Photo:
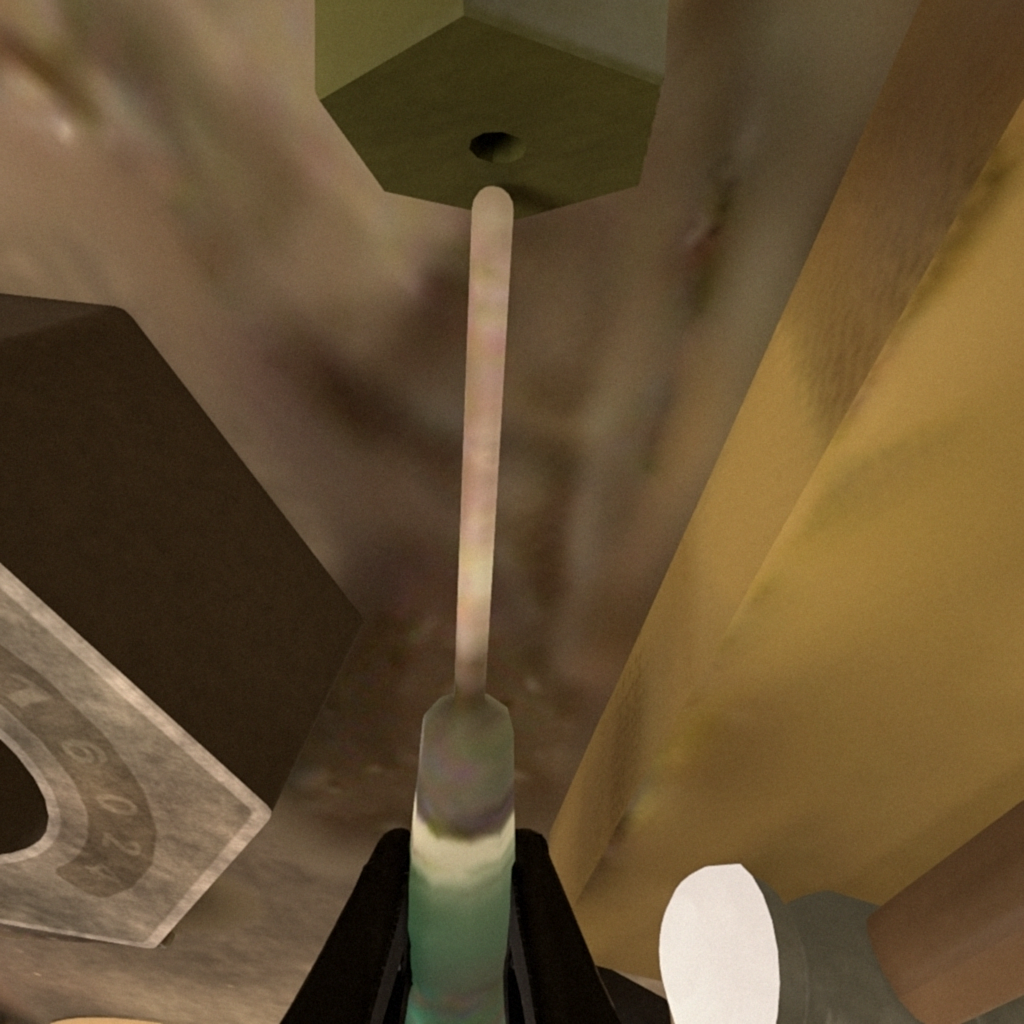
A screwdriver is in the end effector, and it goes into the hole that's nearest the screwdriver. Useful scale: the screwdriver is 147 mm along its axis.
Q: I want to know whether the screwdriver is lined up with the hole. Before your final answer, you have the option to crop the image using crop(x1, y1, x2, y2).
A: crop(280, 20, 710, 450)
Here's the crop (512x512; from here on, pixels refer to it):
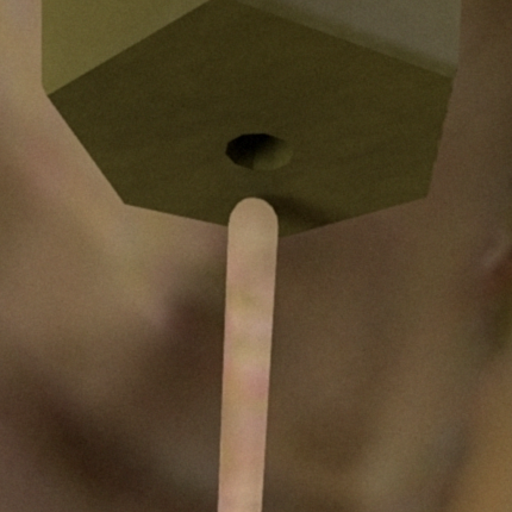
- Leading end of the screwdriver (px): (254, 198)
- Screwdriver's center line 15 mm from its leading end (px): (245, 394)
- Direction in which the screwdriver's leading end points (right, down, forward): [0.07, -0.94, -0.33]
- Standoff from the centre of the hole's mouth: 1 mm
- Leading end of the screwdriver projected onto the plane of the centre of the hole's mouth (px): (254, 191)
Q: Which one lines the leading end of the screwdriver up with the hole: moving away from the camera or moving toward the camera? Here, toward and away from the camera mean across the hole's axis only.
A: Toward
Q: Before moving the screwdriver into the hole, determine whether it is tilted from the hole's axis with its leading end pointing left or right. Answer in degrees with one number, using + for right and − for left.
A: 1
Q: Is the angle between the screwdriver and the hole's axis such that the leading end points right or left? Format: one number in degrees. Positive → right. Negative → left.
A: 1
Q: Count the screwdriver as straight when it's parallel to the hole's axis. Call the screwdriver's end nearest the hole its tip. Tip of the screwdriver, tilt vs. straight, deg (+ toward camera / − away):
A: 14°
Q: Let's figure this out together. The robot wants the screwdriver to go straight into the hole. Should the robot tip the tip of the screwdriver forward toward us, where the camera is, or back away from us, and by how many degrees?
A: Back away from us, 14 degrees.
